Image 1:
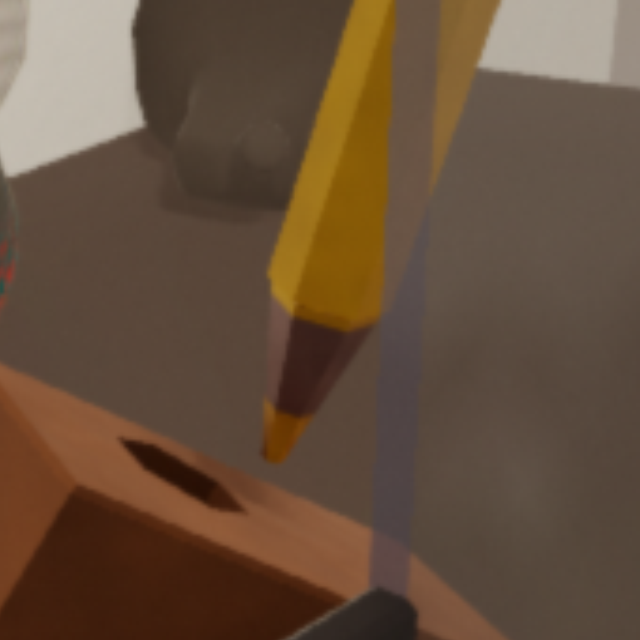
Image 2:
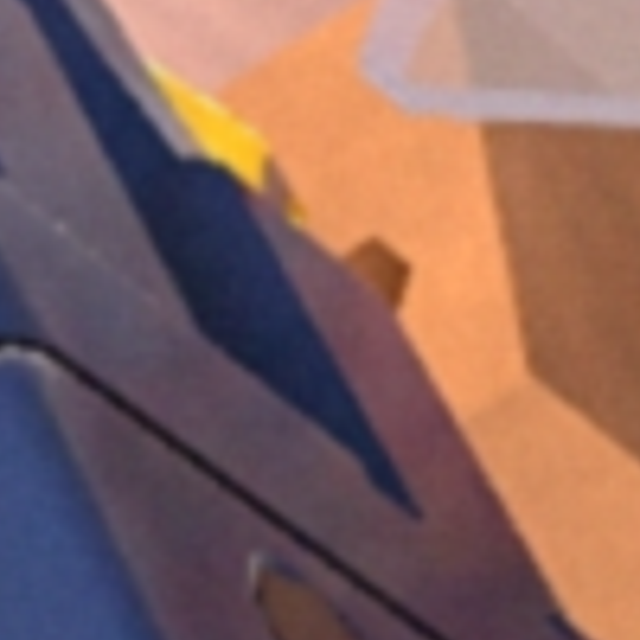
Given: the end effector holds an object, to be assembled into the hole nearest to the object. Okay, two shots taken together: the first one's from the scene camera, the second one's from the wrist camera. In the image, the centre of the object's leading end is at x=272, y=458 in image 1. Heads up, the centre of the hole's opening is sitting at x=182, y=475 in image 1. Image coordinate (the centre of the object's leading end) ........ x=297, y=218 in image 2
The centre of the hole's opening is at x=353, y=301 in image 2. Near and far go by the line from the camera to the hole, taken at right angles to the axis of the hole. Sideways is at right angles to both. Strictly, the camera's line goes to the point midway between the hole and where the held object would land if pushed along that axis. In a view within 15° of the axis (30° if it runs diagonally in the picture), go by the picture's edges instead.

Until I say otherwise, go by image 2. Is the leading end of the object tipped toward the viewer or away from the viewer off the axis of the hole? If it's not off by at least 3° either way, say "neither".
Away
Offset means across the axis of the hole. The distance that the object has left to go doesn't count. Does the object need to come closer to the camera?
Yes.
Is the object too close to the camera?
No.
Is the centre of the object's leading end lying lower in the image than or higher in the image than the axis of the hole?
Higher
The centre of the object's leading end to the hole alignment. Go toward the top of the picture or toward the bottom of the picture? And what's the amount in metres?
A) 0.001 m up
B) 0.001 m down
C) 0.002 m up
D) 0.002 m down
D
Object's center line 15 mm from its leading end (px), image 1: x=342, y=248
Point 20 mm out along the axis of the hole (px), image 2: x=159, y=146
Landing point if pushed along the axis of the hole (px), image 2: x=326, y=241
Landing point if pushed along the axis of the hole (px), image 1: x=246, y=498
